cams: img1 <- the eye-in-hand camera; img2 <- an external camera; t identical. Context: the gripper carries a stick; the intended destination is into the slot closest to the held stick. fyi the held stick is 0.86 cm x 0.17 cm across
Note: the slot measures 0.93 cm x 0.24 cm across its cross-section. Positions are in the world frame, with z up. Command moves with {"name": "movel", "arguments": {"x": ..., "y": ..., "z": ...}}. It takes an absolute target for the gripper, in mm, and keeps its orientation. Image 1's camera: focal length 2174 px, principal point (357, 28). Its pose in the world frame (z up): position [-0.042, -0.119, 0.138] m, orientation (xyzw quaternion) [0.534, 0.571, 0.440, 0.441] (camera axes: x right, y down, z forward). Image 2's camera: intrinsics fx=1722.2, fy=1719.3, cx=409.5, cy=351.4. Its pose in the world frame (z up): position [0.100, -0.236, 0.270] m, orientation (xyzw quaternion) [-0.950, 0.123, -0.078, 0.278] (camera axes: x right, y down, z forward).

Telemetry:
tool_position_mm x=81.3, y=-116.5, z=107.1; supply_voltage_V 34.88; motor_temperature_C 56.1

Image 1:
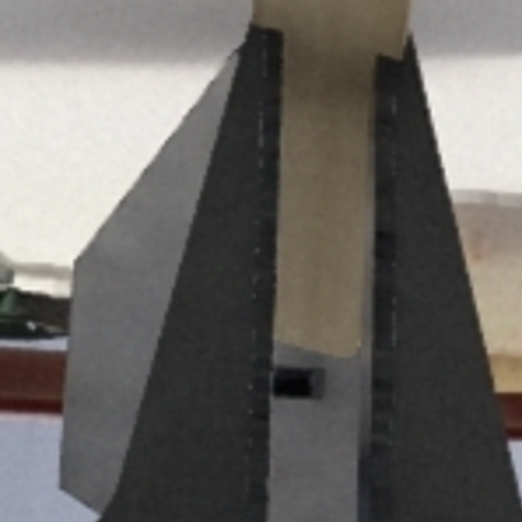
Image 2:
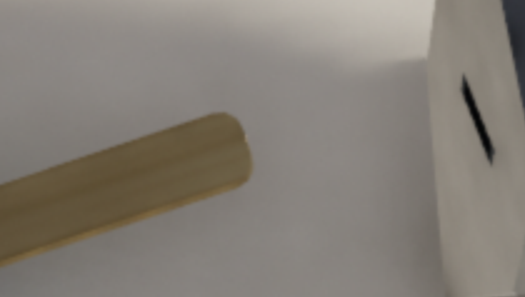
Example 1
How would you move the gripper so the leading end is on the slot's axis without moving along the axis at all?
{"name": "movel", "arguments": {"x": 81.3, "y": -120.1, "z": 109.0}}
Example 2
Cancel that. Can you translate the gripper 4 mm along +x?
{"name": "movel", "arguments": {"x": 85.3, "y": -116.5, "z": 107.1}}
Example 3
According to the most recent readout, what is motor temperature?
56.1 C
